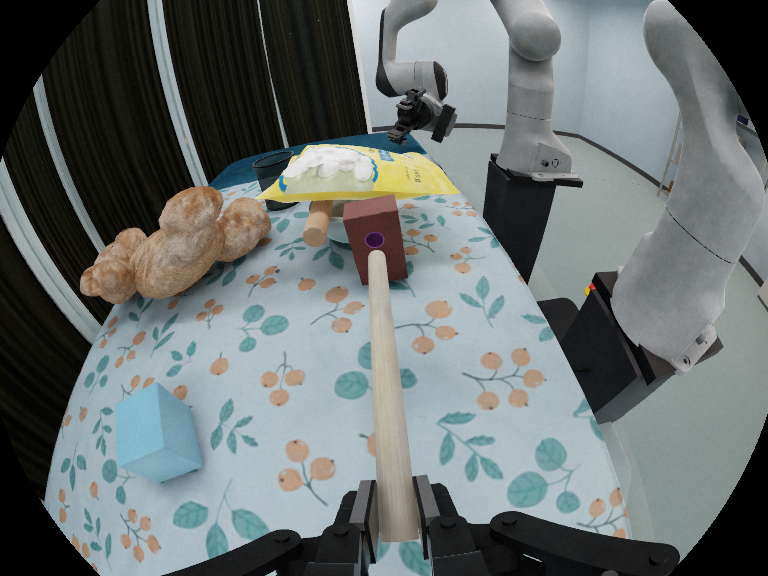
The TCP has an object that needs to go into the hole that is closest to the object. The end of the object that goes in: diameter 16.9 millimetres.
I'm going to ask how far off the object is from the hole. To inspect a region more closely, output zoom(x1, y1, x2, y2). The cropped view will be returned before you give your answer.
zoom(310, 200, 410, 300)
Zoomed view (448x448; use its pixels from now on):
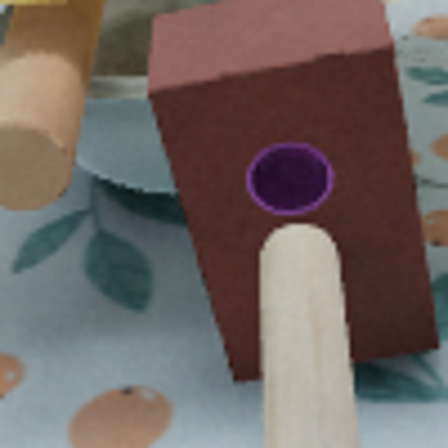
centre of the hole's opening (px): (289, 179)
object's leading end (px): (298, 256)
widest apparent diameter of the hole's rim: 77 px
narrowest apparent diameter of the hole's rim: 63 px
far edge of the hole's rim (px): (292, 210)
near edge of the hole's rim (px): (287, 146)
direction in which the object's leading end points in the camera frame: [-0.06, -0.59, 0.80]
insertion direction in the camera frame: [-0.07, -0.69, 0.72]
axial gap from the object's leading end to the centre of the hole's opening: 37.2 mm
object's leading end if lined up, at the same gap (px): (297, 273)
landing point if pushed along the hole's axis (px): (291, 163)
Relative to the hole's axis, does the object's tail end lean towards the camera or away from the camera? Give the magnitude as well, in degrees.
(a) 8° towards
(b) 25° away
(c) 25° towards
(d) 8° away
a
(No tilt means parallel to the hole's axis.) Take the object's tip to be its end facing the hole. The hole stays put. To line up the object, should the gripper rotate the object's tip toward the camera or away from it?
Rotate the tip 8° toward the camera.
